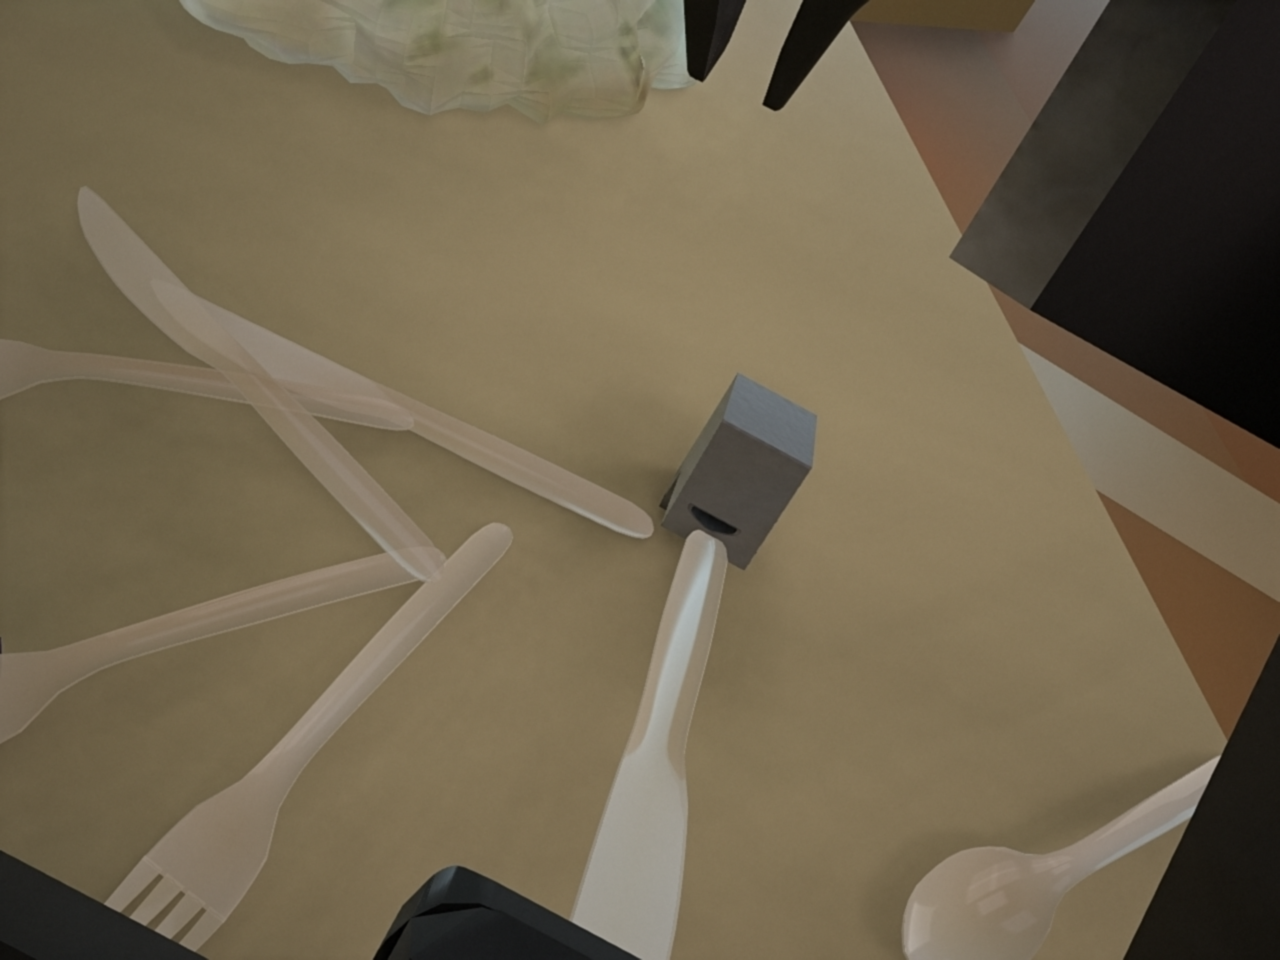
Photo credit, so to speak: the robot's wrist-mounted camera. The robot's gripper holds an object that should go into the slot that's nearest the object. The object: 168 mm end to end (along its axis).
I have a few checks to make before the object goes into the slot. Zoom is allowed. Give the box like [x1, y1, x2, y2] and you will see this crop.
[650, 490, 800, 640]
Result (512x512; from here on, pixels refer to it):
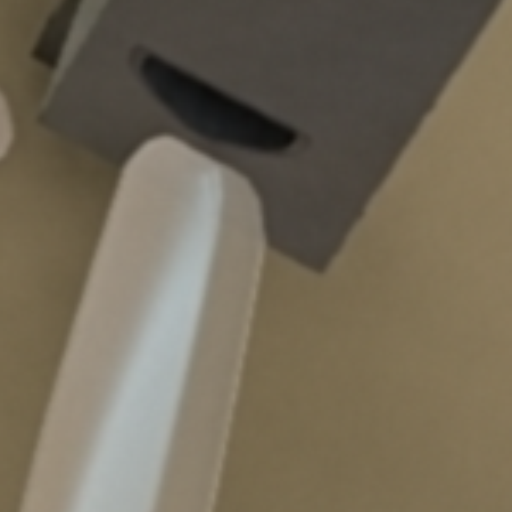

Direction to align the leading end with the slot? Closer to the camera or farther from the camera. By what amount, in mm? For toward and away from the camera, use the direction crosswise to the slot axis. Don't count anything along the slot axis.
3.5 mm closer

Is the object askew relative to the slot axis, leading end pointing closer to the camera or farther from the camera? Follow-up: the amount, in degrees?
2 degrees farther

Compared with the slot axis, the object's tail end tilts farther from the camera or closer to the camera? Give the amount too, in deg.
2 degrees closer
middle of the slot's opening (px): (211, 112)
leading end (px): (202, 156)
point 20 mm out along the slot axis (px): (175, 242)
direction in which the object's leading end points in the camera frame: [0.17, -0.39, 0.91]
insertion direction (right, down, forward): [0.19, -0.42, 0.89]
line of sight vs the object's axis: 27 degrees

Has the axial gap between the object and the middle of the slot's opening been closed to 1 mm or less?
yes
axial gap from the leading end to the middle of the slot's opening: 0.6 mm
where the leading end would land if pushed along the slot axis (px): (203, 152)
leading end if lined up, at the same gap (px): (210, 116)
